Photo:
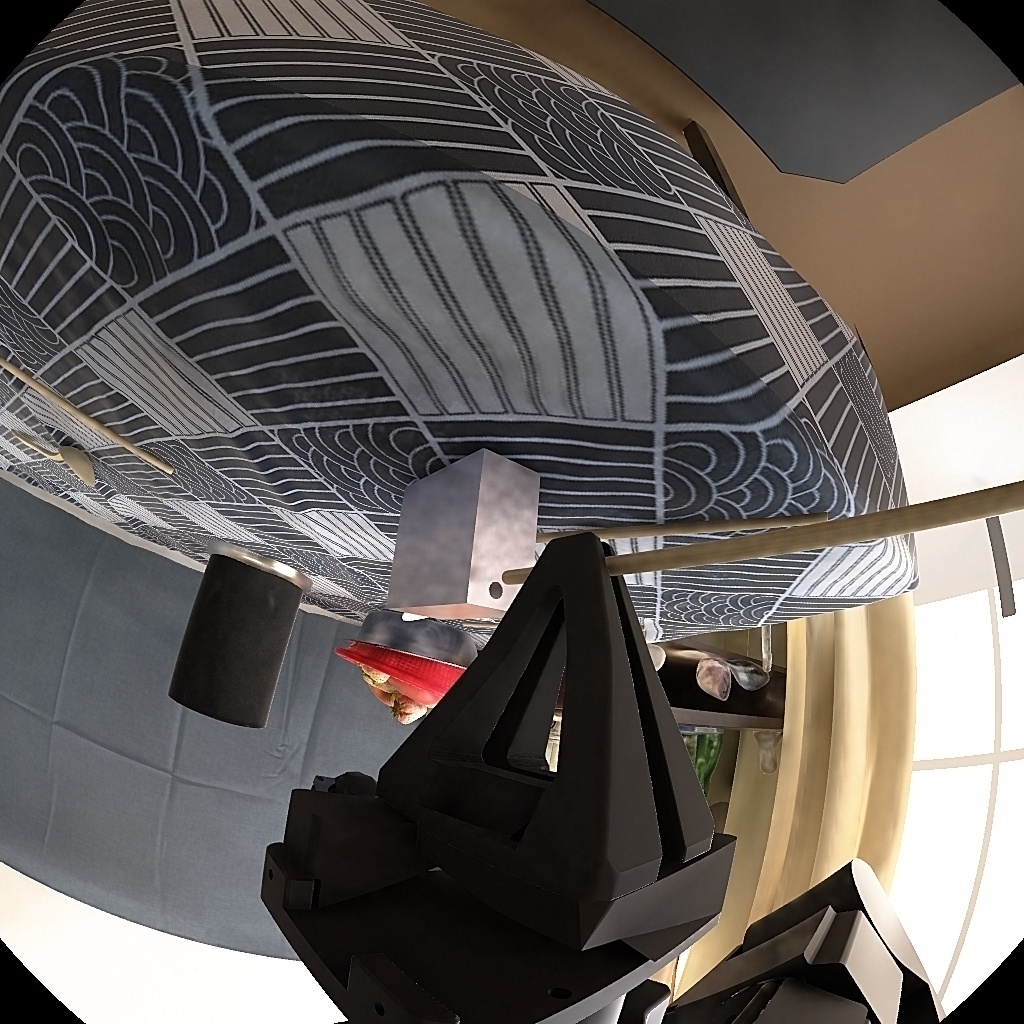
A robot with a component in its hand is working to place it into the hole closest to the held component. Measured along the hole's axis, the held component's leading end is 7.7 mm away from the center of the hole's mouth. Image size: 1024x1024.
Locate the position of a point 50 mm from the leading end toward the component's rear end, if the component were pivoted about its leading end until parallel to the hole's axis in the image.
(653, 553)
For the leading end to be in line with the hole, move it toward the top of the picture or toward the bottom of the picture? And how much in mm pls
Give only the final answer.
Down, 3.4 mm
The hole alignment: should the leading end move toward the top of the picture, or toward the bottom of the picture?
Down
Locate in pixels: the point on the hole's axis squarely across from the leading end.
(512, 588)
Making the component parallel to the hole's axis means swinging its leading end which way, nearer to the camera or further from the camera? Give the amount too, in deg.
Further, 1°
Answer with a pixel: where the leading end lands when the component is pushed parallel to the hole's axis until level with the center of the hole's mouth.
(489, 580)
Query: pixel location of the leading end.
(505, 577)
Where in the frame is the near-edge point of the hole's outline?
(489, 591)
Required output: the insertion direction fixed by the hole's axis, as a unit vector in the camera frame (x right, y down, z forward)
[-0.66, 0.20, 0.72]
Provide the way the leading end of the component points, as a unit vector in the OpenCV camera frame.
[-0.68, 0.17, 0.72]
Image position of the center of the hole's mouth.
(496, 590)
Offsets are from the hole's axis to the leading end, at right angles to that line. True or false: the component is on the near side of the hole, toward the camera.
True
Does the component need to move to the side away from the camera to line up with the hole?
Yes
